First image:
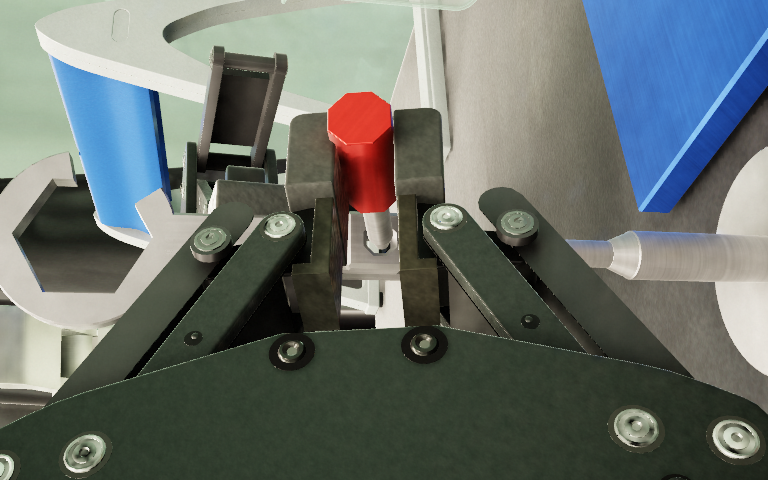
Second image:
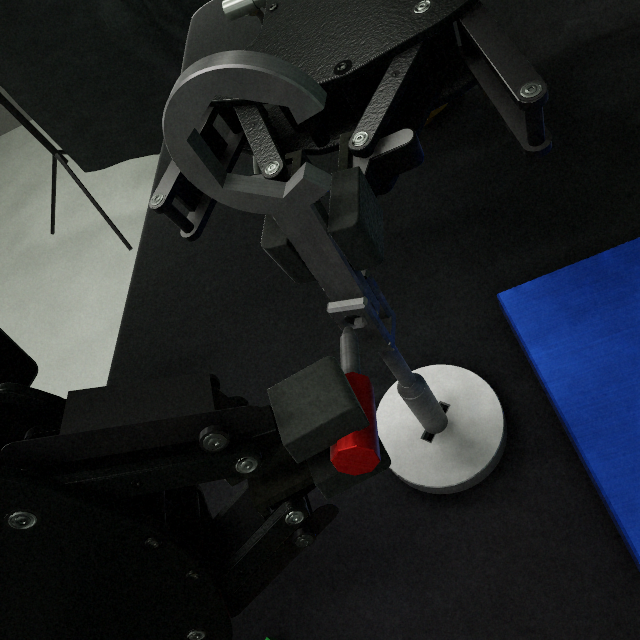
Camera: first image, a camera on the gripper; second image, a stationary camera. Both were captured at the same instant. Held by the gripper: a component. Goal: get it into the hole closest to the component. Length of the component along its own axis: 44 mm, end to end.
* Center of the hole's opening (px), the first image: (380, 239)
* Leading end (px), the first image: (382, 244)
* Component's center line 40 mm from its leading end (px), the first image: (361, 130)
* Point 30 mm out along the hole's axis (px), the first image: (413, 197)
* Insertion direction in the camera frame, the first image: [-0.20, 0.24, 0.95]
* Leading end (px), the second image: (348, 329)
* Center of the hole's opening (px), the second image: (354, 321)
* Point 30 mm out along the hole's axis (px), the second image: (344, 423)
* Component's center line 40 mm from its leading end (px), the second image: (354, 447)
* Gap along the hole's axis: 2.4 mm
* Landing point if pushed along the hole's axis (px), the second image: (349, 322)
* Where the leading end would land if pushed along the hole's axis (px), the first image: (379, 246)

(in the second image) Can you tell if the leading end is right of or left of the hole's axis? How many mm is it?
Left, 1.4 mm

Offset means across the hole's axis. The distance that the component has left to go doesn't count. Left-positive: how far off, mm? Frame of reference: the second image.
1.4 mm

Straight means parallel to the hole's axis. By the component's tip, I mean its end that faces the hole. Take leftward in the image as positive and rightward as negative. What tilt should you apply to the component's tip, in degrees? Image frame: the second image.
-6°

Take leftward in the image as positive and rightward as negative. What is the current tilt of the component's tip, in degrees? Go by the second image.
6°

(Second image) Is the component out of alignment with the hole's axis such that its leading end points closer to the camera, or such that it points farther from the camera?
Farther

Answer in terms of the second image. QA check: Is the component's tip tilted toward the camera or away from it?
The tip is tilted 20° away from the camera.

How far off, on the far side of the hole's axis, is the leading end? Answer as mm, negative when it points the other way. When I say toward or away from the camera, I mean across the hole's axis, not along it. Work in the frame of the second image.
0.6

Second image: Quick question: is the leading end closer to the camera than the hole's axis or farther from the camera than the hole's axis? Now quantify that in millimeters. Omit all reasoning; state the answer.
Farther, 0.6 mm
